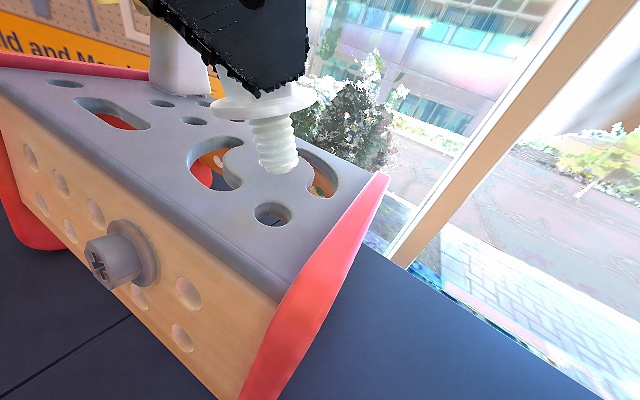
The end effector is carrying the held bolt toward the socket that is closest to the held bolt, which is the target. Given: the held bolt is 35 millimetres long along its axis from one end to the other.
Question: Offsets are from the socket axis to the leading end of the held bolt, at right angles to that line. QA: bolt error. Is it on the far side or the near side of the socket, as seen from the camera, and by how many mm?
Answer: Far side, 8.1 mm
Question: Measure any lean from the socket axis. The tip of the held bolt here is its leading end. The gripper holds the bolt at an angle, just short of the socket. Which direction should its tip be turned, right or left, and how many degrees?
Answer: Left, 22 degrees
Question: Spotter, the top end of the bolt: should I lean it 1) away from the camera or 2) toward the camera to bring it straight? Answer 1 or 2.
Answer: 1
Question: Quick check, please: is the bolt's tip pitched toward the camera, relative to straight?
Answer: No
